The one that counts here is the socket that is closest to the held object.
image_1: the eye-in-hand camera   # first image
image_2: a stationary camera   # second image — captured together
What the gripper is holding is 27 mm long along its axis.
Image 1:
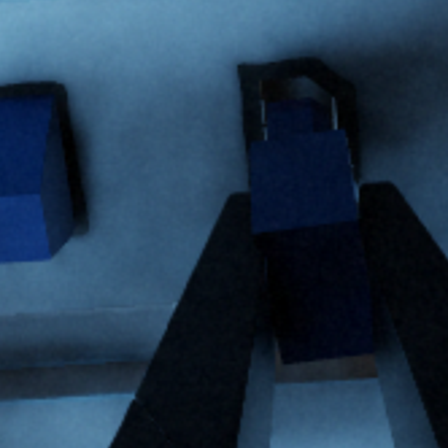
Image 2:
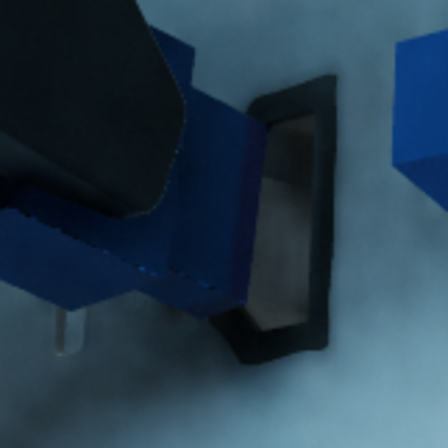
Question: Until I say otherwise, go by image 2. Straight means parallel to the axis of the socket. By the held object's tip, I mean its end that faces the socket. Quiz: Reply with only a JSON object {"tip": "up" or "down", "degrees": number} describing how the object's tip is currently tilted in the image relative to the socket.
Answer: {"tip": "down", "degrees": 9.4}
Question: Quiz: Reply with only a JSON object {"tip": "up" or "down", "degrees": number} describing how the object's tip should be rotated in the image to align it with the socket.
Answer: {"tip": "up", "degrees": 9.4}
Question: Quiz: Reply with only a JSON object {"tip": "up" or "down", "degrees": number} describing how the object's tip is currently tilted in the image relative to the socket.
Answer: {"tip": "down", "degrees": 9.4}
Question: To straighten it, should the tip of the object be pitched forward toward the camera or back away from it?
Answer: The tip should be pitched back away from the camera.
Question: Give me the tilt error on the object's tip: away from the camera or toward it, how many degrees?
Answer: Toward the camera, 2.9°
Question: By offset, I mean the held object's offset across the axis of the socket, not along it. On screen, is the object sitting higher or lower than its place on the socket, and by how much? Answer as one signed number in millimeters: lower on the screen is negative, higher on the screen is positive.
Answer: -1 mm
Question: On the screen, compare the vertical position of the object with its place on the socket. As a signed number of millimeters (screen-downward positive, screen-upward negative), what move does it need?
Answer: -1 mm
